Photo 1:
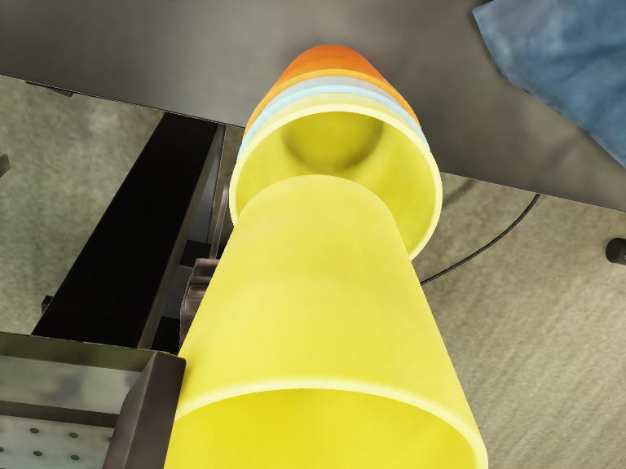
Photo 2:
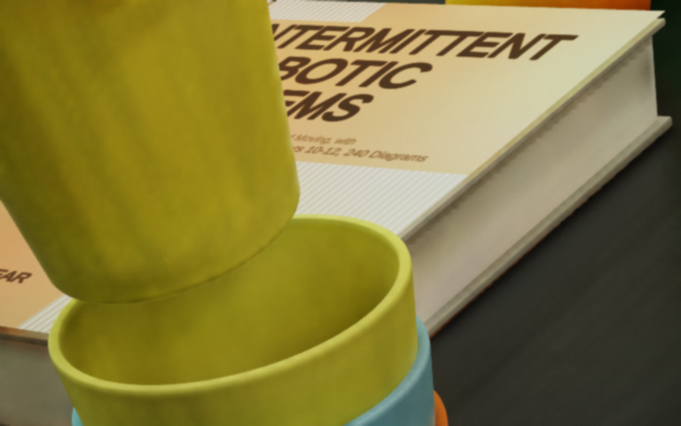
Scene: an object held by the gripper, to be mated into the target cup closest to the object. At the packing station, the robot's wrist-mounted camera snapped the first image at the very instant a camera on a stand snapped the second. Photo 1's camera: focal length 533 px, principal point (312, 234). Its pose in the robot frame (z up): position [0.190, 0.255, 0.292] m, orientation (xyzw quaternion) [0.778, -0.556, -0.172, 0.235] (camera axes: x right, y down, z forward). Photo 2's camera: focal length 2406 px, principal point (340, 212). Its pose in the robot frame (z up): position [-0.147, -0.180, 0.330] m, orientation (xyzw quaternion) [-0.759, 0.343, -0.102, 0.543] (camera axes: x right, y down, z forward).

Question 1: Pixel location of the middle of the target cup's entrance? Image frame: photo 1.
(335, 207)

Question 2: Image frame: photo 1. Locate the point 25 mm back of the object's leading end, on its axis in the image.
(315, 291)

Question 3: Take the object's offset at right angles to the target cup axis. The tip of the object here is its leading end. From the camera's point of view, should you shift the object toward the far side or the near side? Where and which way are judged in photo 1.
The near side

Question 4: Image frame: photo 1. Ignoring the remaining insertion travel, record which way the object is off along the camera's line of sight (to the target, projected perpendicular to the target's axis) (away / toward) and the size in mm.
Away, 3 mm

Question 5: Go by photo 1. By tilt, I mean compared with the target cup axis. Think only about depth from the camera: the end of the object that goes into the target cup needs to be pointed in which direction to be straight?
Away from the camera

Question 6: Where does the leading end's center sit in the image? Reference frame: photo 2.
(174, 232)

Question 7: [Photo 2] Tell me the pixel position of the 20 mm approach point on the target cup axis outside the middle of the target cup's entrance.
(205, 211)

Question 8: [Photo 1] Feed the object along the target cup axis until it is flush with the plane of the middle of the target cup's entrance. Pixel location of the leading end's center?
(316, 213)

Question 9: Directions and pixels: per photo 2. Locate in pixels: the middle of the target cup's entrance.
(228, 296)

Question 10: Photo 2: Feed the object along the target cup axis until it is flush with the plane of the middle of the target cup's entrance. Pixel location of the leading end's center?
(193, 300)

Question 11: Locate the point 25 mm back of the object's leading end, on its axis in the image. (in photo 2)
(136, 130)

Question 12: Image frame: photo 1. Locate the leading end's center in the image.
(315, 238)

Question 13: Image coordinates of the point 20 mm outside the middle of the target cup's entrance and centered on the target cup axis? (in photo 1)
(336, 237)

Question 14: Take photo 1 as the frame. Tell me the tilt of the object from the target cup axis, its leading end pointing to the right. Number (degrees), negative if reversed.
1

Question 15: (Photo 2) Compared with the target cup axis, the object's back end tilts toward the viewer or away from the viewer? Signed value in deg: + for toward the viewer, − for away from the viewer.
5
